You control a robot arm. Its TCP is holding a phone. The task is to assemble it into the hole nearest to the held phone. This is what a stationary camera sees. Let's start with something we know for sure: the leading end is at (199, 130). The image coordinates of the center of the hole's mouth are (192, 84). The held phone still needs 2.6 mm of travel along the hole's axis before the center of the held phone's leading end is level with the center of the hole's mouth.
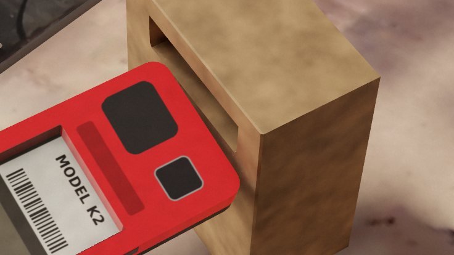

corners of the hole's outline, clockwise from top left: (149, 15), (238, 126), (236, 155), (149, 44)
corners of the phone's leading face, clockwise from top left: (163, 60), (243, 184), (236, 201), (158, 79)
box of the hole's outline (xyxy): [149, 15, 238, 155]
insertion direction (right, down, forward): [0.82, -0.39, 0.42]
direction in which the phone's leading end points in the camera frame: [0.81, -0.41, 0.41]
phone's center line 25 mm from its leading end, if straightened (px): (123, 167)
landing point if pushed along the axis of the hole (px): (207, 126)
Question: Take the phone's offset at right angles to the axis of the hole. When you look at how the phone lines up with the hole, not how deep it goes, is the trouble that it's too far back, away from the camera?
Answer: Yes
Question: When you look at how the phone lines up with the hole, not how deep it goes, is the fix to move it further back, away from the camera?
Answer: No
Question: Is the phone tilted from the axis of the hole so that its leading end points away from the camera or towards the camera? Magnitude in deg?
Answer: 0 deg
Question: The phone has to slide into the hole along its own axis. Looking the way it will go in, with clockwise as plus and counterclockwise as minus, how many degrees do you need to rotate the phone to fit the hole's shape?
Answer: -14°
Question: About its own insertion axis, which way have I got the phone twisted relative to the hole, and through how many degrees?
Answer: Clockwise, through 14 degrees.
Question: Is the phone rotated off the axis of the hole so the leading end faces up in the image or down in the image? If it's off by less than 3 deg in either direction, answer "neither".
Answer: neither
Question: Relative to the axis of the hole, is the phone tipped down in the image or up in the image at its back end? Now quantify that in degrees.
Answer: 1 deg down
